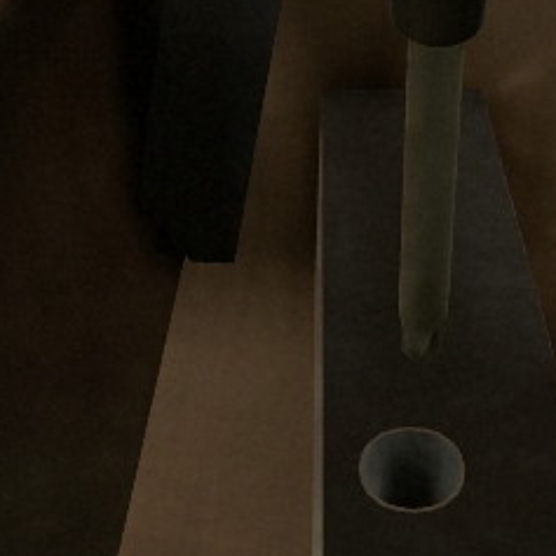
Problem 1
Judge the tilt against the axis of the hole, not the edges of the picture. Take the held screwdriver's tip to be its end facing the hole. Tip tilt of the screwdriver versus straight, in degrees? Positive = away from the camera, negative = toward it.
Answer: +17°
